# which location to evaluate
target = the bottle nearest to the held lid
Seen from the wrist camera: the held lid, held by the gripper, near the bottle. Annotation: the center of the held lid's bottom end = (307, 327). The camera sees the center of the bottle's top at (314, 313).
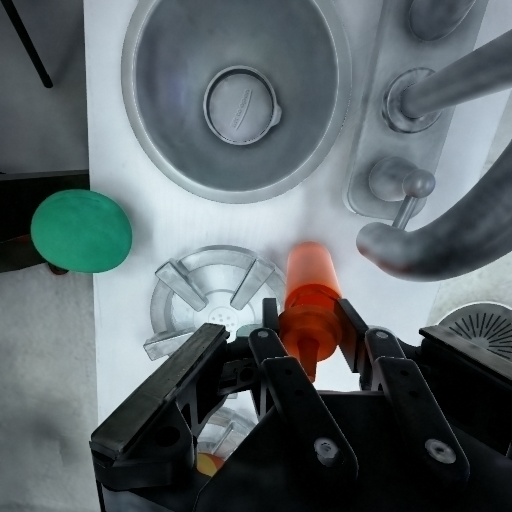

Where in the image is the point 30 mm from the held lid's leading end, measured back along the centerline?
(312, 378)
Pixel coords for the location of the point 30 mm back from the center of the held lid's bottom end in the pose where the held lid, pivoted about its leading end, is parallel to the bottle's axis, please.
(313, 364)
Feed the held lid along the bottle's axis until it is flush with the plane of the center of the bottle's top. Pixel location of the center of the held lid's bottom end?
(304, 314)
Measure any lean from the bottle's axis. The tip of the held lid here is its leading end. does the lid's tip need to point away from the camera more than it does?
yes
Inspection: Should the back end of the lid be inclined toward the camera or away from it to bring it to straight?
The back end should be inclined 15° toward the camera.
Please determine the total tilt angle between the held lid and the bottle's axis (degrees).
16°
